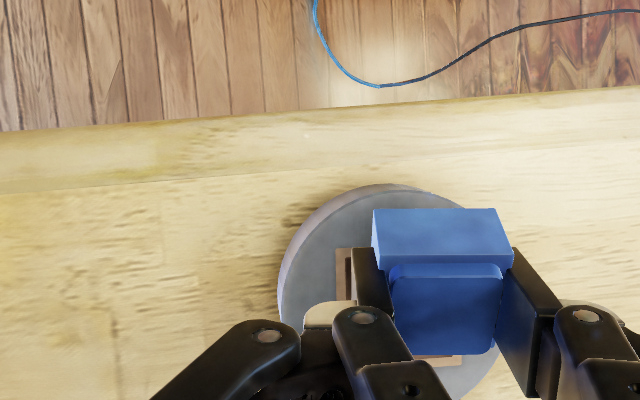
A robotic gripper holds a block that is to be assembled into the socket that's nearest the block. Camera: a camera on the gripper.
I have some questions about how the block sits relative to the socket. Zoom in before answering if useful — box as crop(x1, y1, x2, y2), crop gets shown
crop(220, 20, 600, 400)
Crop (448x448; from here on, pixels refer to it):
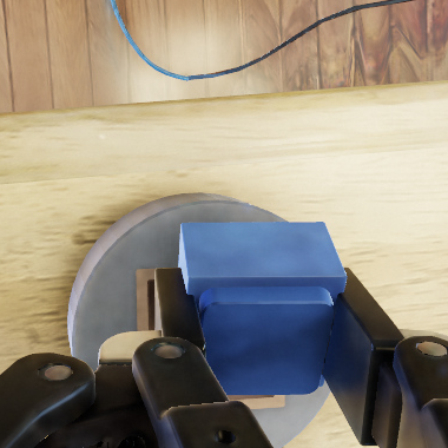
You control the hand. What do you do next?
Swing the block's back end 5° to the right and 27° toward the top of the picture, pivoting on its leading end. Shift the block 3.0 mm to the left and 20.2 mm toward the bottom of the picture. Then slide it straight in.
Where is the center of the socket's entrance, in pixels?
(212, 339)
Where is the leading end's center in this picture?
(246, 277)
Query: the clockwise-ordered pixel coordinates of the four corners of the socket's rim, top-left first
(147, 279), (274, 273), (274, 397), (150, 405)
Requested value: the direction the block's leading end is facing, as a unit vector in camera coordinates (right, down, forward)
[-0.01, -0.56, 0.83]
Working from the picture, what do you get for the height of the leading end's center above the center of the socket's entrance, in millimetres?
19.3
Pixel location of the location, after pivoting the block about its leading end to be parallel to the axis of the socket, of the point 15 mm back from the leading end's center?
(266, 292)
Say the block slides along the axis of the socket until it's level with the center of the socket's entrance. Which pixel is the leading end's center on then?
(224, 262)
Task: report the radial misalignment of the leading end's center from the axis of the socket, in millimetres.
20.4
